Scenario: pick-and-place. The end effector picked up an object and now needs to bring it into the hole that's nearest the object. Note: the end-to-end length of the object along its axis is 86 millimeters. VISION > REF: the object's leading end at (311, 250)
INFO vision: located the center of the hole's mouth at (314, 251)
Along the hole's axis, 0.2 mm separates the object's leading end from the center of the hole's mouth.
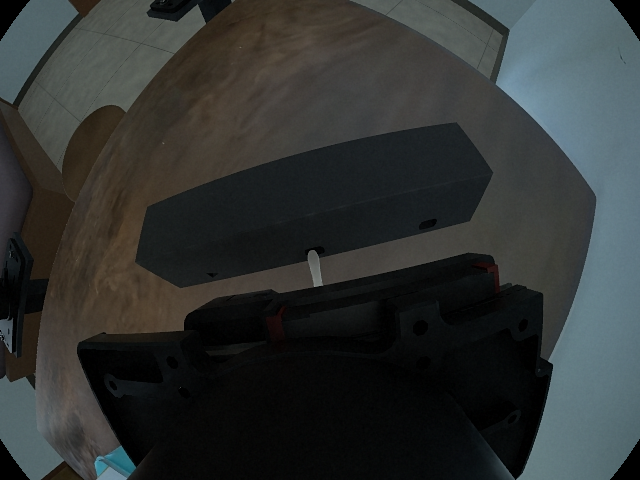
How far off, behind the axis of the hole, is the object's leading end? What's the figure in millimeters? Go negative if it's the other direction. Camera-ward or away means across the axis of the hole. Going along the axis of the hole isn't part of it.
-1.6

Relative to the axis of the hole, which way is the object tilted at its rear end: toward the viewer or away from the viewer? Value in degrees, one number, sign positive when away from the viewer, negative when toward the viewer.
5

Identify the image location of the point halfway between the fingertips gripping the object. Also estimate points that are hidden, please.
(325, 321)

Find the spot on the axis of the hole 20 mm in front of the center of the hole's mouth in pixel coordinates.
(320, 283)

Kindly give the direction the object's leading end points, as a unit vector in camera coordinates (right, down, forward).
[-0.18, -0.89, 0.41]

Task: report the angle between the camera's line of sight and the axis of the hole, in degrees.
63 degrees

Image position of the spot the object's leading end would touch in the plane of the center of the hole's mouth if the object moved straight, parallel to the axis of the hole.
(311, 250)

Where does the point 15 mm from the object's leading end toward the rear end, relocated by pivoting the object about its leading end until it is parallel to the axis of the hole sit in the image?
(315, 274)

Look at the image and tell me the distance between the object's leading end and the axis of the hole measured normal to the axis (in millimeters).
2.3 mm
